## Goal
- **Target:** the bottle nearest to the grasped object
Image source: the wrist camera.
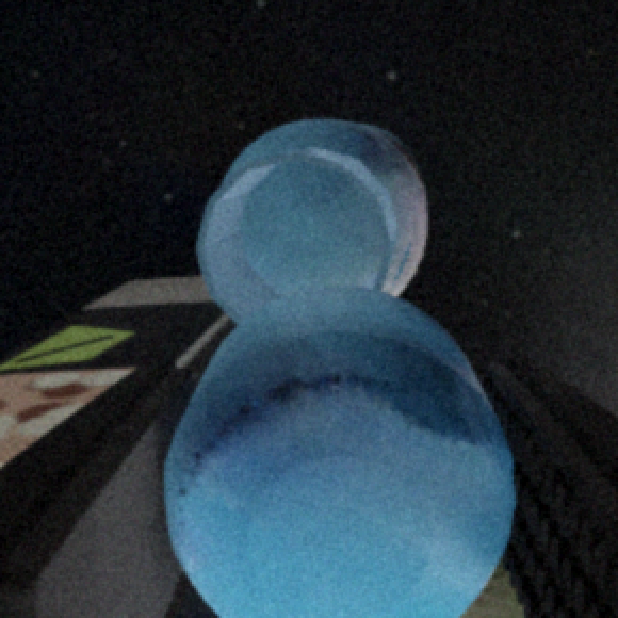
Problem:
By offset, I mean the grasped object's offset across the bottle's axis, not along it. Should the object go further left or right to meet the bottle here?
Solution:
left
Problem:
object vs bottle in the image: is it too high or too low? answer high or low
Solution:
low
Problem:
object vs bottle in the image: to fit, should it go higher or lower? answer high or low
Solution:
high
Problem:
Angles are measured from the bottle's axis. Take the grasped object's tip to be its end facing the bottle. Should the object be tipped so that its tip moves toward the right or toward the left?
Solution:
Its tip should move toward the right.
